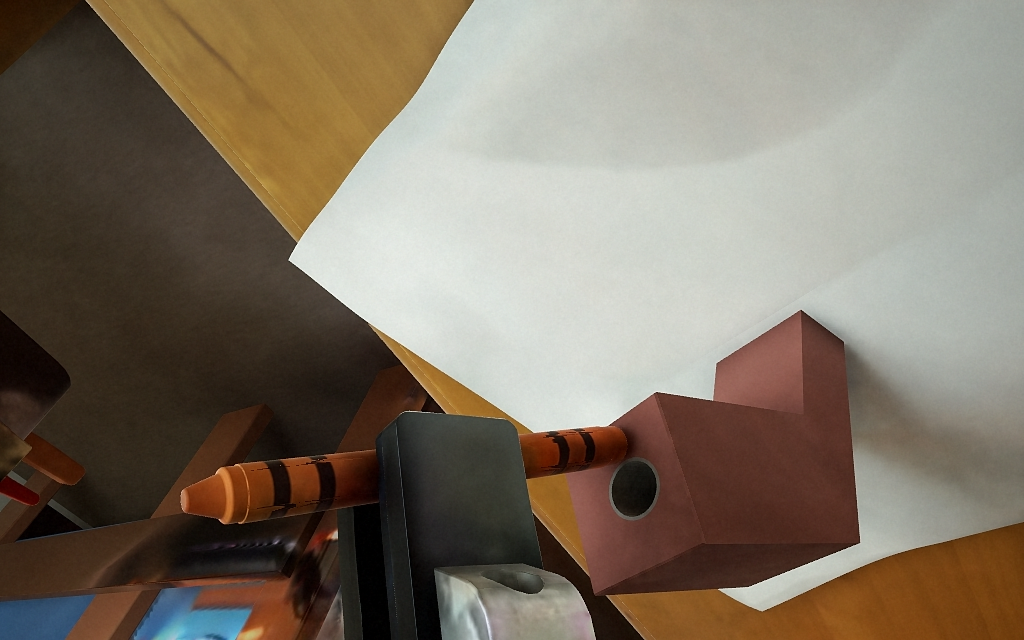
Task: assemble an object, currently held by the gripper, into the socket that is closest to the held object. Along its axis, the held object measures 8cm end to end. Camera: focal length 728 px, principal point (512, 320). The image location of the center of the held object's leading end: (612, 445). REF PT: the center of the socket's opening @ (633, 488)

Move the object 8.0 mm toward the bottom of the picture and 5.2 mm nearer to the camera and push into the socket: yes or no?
No. Swing the object's tail end 9° toward the top of the picture and 4° further from the camera, pivoting on its leading end. Then make that move, and guide it straight in.
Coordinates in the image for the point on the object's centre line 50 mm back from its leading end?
(389, 475)
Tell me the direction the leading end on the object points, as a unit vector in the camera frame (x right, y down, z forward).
[0.78, 0.01, 0.62]
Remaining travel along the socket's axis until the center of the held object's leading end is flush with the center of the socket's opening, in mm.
1.1 mm
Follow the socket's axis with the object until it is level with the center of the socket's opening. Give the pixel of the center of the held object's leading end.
(616, 445)
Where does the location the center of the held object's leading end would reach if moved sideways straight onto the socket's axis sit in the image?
(629, 488)
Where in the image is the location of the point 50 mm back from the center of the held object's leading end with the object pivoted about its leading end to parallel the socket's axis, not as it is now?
(382, 423)
